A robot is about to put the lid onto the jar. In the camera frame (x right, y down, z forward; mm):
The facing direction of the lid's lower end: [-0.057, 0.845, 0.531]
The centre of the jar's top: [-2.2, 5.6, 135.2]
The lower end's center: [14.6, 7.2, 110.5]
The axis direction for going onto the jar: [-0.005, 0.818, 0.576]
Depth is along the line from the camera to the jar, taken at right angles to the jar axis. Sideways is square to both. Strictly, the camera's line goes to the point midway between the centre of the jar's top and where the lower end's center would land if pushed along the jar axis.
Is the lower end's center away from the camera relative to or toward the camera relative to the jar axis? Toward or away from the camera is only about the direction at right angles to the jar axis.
Toward
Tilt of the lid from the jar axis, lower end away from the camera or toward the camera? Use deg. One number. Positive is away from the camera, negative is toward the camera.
-3.2
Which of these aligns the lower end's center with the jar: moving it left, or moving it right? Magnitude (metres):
0.0181 m left
